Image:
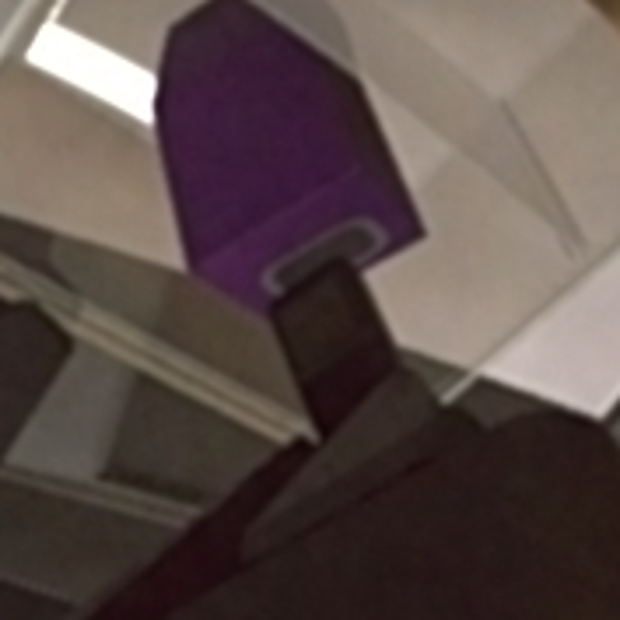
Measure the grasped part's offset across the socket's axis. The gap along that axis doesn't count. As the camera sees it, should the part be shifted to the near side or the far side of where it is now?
the far side
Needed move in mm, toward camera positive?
-2.2 mm
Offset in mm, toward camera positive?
2.2 mm
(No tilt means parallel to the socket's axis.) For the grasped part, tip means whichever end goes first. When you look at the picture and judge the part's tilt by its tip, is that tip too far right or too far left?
The tip is too far left.
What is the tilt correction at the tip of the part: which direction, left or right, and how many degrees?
Right, 5°
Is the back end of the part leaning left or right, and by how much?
Right, 5°
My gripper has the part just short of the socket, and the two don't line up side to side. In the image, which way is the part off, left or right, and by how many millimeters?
Left, 3.8 mm
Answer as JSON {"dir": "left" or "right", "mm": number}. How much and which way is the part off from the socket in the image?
{"dir": "left", "mm": 3.8}
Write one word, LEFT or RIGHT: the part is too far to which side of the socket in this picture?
LEFT
